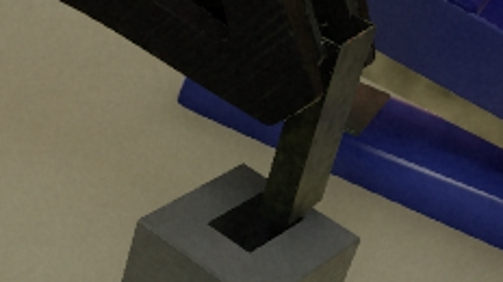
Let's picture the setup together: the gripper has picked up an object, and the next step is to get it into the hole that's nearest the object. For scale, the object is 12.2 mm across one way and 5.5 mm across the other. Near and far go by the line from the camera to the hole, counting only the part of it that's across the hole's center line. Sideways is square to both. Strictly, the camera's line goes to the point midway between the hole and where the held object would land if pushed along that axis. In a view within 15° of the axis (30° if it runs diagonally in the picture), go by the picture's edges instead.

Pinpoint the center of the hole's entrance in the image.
[256, 221]
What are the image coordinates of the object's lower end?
[290, 206]
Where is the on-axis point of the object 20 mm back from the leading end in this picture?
[320, 106]
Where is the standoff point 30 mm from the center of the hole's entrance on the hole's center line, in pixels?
[307, 69]
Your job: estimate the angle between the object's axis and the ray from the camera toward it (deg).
57.4
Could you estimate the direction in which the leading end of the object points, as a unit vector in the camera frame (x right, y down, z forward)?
[-0.12, 0.84, 0.54]
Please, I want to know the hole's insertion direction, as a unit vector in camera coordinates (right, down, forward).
[-0.14, 0.81, 0.56]
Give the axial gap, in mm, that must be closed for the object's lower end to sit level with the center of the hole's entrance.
1 mm
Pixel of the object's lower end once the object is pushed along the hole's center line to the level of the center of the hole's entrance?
[288, 211]
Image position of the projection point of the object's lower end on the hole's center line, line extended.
[257, 216]
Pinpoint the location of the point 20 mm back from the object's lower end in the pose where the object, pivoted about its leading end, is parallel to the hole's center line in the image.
[324, 108]
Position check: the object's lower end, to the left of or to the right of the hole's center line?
right
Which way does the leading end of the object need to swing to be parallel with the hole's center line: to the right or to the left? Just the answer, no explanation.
left
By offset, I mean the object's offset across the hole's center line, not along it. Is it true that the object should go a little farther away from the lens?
No
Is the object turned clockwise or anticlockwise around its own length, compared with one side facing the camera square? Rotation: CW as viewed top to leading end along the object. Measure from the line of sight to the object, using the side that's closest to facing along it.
clockwise
